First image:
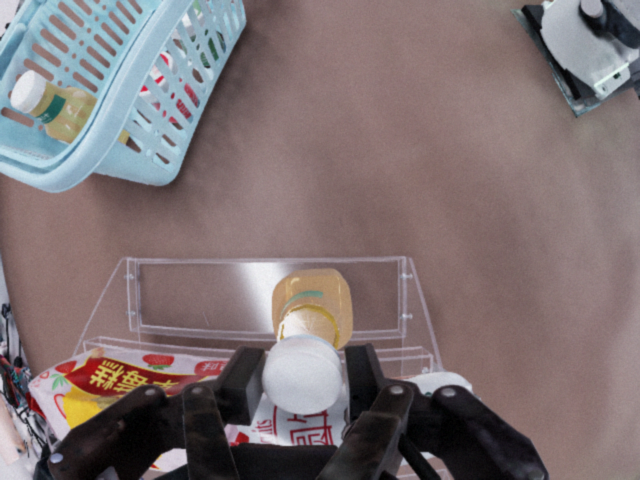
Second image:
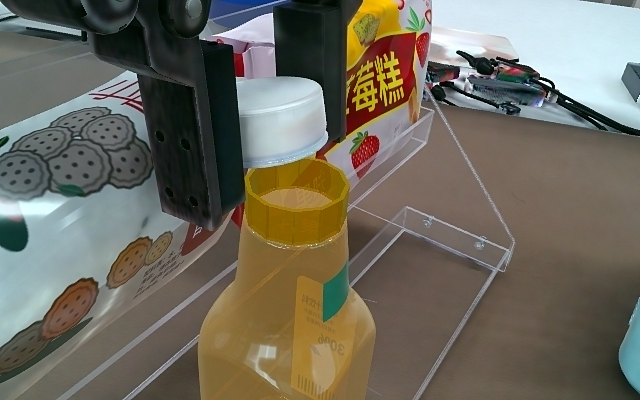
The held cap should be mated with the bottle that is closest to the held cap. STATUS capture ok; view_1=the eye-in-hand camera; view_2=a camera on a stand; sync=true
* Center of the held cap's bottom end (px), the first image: (303, 367)
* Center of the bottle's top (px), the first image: (308, 338)
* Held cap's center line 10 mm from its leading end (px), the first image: (302, 377)
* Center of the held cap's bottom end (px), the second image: (267, 143)
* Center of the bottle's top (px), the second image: (297, 181)
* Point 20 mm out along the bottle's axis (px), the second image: (300, 123)
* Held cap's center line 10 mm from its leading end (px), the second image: (262, 114)
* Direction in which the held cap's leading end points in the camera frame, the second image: [0.10, 0.89, 0.45]
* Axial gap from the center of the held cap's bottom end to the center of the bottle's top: 7.5 mm
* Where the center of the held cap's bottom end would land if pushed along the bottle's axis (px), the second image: (267, 164)
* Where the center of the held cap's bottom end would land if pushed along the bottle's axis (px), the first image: (304, 362)
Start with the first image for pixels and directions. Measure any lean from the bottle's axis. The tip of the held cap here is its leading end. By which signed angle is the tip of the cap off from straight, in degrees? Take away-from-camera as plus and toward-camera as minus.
-12°
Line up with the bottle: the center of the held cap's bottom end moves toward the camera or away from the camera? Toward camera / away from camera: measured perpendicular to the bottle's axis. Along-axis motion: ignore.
Toward
